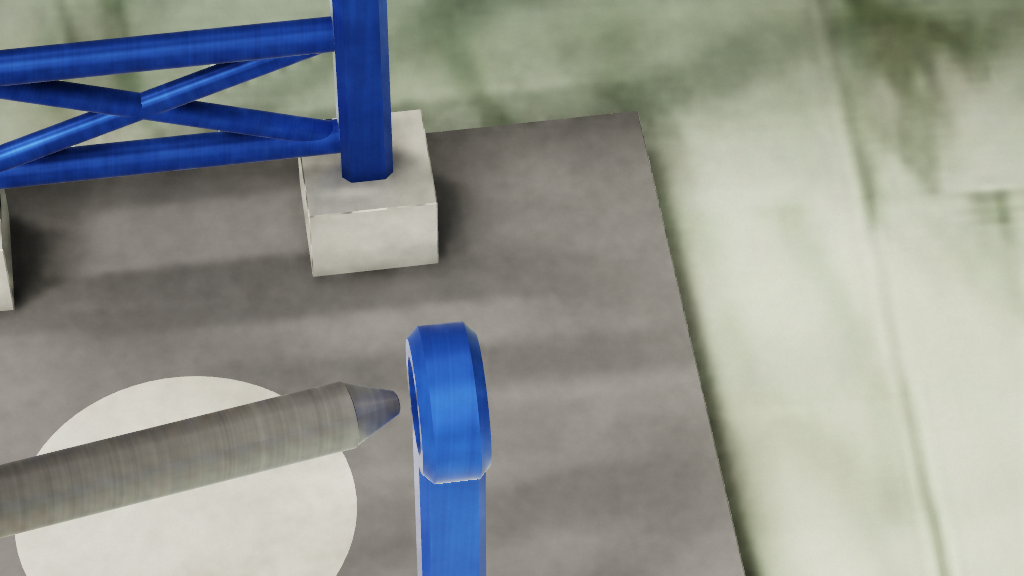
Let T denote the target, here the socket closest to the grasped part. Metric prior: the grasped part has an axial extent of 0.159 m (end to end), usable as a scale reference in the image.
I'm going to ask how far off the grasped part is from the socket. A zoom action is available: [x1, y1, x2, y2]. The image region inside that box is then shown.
[240, 260, 490, 510]
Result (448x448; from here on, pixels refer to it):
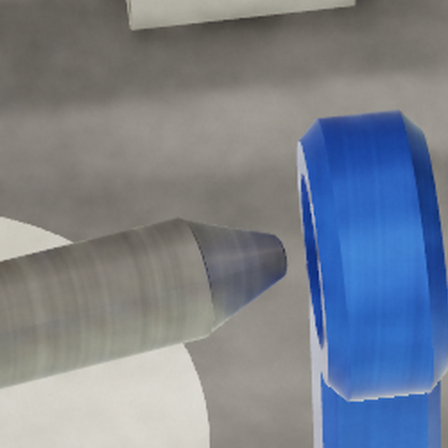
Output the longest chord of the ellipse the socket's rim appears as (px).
169 px
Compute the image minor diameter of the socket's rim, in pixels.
10 px
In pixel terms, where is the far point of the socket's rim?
(307, 262)
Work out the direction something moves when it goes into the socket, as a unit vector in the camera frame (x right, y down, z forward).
[0.99, -0.11, 0.09]
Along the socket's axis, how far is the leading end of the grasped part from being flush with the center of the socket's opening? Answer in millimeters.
3 mm
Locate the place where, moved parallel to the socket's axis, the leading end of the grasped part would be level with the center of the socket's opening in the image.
(312, 251)
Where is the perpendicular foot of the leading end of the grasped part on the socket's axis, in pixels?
(281, 265)
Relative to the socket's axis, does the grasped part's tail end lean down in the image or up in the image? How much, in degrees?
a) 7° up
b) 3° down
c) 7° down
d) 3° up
c
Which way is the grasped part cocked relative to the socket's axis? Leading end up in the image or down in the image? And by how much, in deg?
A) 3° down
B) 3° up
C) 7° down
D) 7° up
D
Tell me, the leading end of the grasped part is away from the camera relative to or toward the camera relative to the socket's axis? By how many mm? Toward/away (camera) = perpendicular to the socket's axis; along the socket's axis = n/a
Hard to tell from this view: somewhere between 7 mm toward and 6 mm away. A closer look or another angle would help.
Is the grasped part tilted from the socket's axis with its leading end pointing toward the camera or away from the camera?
away
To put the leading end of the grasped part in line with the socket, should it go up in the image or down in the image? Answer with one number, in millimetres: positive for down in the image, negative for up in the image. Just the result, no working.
+1
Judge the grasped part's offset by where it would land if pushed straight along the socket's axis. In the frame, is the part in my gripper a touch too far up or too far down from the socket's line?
up
